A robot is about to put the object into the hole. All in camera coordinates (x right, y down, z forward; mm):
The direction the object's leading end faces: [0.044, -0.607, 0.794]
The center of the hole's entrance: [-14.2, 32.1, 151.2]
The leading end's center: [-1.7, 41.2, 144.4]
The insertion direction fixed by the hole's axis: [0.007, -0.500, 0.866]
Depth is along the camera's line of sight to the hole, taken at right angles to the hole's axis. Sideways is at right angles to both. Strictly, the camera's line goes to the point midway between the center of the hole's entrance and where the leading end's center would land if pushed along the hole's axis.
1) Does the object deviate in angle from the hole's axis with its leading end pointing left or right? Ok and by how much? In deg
2° right
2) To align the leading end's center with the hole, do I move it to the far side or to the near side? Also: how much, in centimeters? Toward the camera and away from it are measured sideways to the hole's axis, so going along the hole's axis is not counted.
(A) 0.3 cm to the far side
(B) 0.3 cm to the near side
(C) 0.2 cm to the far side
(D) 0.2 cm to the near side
B
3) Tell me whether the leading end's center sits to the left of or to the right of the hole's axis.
right
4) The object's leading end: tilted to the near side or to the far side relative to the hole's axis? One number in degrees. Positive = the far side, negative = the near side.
-8
